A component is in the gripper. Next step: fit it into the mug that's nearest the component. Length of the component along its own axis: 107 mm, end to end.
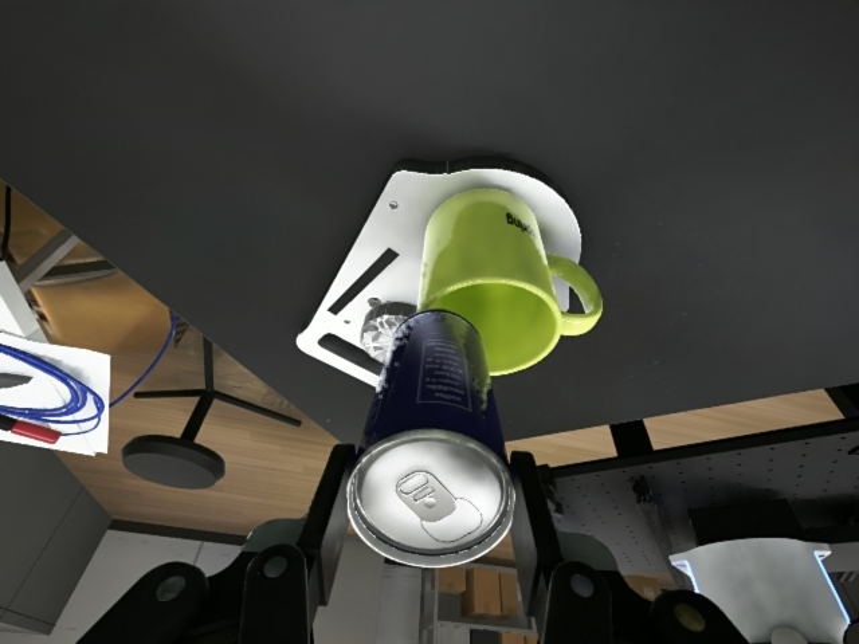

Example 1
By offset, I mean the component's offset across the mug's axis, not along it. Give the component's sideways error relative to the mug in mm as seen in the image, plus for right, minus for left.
-28.6 mm
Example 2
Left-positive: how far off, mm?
28.6 mm
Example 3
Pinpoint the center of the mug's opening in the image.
(487, 334)
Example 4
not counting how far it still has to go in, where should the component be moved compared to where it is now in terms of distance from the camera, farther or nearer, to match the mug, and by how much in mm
farther, 9.9 mm
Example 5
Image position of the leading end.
(436, 351)
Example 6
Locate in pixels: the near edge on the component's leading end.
(433, 308)
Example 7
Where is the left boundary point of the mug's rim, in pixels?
(420, 334)
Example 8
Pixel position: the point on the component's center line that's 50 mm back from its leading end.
(434, 402)
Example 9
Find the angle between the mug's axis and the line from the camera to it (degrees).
48°
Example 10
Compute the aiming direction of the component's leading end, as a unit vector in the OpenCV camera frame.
[0.03, -0.36, 0.93]
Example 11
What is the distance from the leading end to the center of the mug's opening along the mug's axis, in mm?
21.0 mm
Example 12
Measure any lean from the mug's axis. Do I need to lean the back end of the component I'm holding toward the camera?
No.
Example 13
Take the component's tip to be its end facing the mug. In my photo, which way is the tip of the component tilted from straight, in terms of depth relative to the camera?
Away from the camera
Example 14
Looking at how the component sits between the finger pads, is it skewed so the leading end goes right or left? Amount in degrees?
0°
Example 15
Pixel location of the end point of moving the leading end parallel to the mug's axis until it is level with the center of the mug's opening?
(437, 323)
